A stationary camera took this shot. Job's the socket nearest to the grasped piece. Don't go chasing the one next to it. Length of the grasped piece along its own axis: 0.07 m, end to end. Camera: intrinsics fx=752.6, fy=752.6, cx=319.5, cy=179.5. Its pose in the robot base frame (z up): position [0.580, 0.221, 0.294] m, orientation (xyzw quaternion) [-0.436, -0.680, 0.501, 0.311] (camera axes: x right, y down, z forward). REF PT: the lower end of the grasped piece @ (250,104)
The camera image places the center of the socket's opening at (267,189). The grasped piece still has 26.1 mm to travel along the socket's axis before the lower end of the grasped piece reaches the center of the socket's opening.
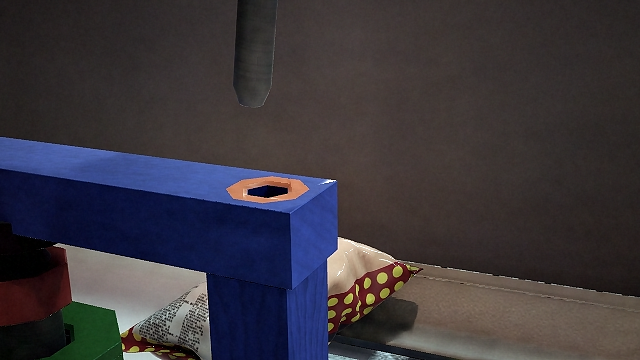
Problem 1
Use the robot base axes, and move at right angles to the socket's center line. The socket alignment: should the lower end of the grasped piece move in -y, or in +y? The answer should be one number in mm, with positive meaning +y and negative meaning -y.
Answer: -0.5
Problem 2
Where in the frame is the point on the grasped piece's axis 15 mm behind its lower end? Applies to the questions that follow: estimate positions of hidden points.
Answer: (254,47)
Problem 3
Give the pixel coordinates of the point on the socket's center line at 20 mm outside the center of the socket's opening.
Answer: (265,119)
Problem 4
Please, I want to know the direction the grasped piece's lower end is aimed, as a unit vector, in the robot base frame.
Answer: [-0.02, -0.13, -0.99]
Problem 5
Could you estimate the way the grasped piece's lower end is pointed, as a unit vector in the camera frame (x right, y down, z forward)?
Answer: [-0.10, 0.92, 0.38]
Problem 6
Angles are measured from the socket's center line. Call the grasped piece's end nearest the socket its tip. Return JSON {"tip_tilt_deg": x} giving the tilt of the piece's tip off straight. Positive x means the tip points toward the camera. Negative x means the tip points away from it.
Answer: {"tip_tilt_deg": -5.0}
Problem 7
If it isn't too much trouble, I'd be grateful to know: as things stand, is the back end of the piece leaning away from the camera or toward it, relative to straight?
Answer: Toward
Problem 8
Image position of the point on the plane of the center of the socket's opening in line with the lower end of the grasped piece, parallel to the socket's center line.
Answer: (254,197)
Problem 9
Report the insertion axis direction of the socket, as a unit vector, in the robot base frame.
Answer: [0.00, 0.00, -1.00]
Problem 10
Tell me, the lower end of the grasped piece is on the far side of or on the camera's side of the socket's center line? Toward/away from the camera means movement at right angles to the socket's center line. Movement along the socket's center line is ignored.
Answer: camera's side
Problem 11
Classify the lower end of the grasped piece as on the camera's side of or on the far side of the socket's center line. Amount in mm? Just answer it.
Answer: 7.2 mm to the camera's side
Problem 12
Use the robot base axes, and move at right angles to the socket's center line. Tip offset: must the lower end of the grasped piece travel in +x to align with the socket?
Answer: no
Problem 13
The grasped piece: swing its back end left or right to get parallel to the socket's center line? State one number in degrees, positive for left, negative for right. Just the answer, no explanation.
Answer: 6.0
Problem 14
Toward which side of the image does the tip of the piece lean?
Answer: Left
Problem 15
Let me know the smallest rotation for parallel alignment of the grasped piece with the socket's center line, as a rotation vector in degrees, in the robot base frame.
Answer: [8, -1, 0]
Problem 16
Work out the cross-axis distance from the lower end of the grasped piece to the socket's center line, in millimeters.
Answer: 8.1
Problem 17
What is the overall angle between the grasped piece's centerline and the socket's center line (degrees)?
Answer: 7.8
